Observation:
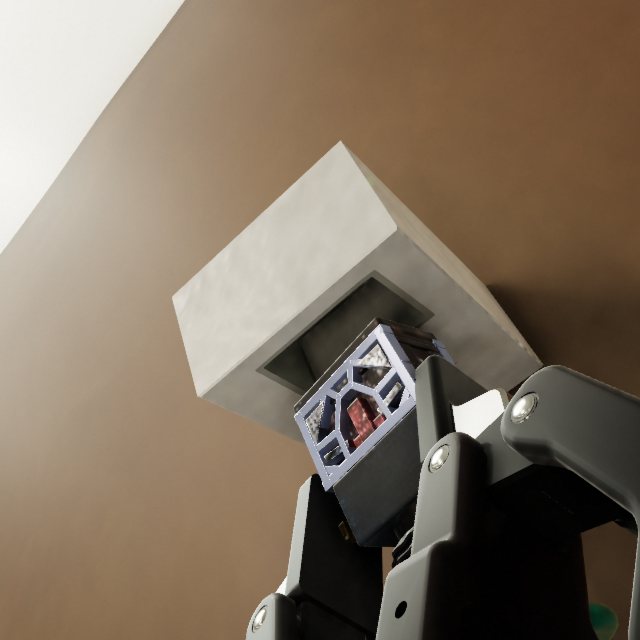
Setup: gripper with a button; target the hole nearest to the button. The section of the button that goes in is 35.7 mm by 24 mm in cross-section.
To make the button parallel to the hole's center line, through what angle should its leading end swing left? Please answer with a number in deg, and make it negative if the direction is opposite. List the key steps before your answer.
Leading end at (361, 369)
20 mm back along its center line: (396, 431)
If it were straight, that would be at (391, 430)
The difference has a component of 4.5 px right
At about 4.21 px/mm, that's 4.5 / 4.21 = 1.1 mm
Its tail end leans asin(1.1 / 20) = 3° that way, so its leading end points left
=> -3
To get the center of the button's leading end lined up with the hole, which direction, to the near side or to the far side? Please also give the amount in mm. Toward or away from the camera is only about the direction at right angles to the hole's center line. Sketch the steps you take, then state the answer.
Leading end at (361, 369), hole at (346, 341)
Gap along the axis ≈ 3.9 mm
Pushed straight in, it lands at (356, 358)
Its miss has a component of 19.3 px to the far side
Scale that way ≈ 2.44 px/mm
Offset = 19.3 / 2.44 = 7.9 mm
=> near side, 7.9 mm
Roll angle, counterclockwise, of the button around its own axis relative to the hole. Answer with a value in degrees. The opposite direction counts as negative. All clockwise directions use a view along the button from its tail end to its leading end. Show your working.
Across its leading end, its midline runs from (320, 413) to (406, 322)
Matched to the hole, that would run from (312, 410) to (413, 326)
So it's rolled about 11° counterclockwise
=> 11
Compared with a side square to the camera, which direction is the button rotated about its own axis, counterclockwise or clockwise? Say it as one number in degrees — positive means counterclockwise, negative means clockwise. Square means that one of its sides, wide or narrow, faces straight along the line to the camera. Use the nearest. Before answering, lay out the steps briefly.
Across its leading end, its midline runs from (320, 413) to (406, 322)
Square to the camera, that would run from (302, 403) to (421, 335)
So it's rolled about 29° counterclockwise
=> 29
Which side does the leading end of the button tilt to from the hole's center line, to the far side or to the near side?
near side
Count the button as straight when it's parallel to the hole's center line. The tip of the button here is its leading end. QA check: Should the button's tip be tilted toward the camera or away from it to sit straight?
The tip should be tilted 4° away from the camera.
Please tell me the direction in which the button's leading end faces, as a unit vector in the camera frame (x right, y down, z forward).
[-0.38, -0.69, 0.61]
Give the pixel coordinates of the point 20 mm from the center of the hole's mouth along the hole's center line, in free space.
(375, 401)
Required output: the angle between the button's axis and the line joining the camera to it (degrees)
57°
